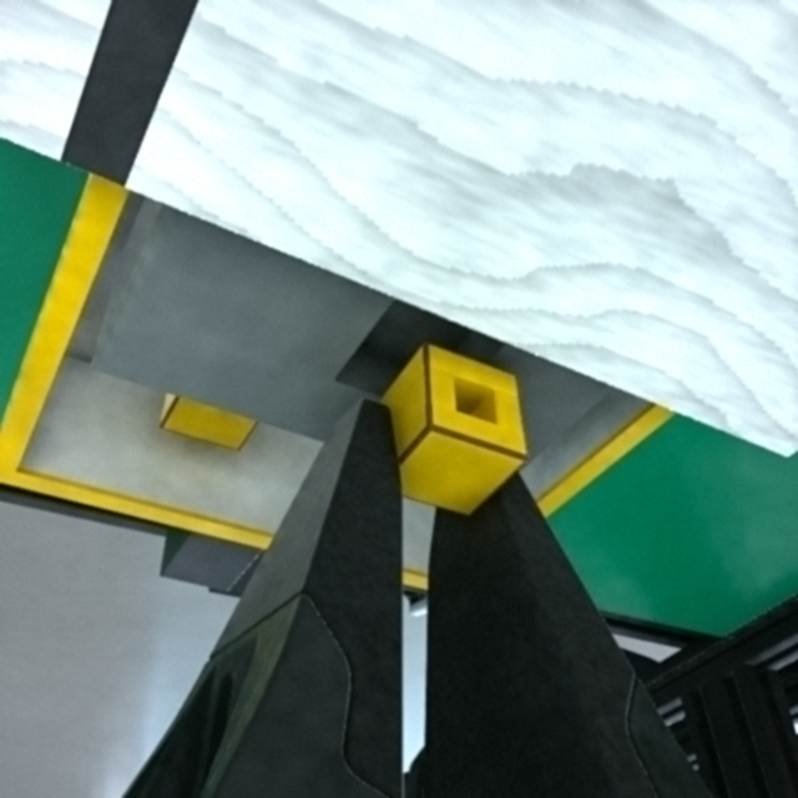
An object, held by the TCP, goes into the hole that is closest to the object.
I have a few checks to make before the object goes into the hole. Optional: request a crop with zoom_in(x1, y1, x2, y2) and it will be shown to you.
zoom_in(270, 170, 650, 550)
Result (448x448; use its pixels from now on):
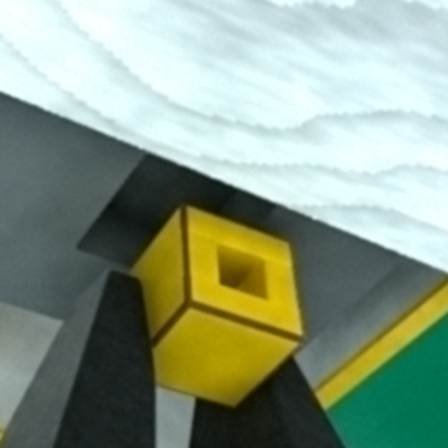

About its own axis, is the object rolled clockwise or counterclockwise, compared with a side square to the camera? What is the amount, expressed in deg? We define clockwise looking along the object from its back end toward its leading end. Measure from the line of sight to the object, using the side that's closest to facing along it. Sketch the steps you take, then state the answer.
Across its leading end, its midline runs from [151, 240] to [258, 277]
Square to the camera, that would run from [144, 264] to [268, 255]
So it's rolled about 33° clockwise
=> Clockwise, 33°

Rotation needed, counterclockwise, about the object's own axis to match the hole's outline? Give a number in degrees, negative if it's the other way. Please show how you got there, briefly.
Across its leading end, its midline runs from [151, 240] to [258, 277]
Matched to the hole, that would run from [152, 239] to [257, 279]
So it's rolled about 2° counterclockwise
=> -2

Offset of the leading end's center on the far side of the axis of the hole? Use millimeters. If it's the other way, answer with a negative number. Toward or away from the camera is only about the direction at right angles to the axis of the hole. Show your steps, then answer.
Leading end at [206, 259], hole at [174, 227]
Gap along the axis ≈ 3.8 mm
Pushed straight in, it lands at [203, 235]
Its miss has a component of 10.5 px away from the camera
Scale that way ≈ 5.95 px/mm
Offset = 10.5 / 5.95 = 1.8 mm
=> 1.8
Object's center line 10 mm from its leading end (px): [211, 329]
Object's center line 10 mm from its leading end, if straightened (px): [213, 330]
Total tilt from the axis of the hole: 1°
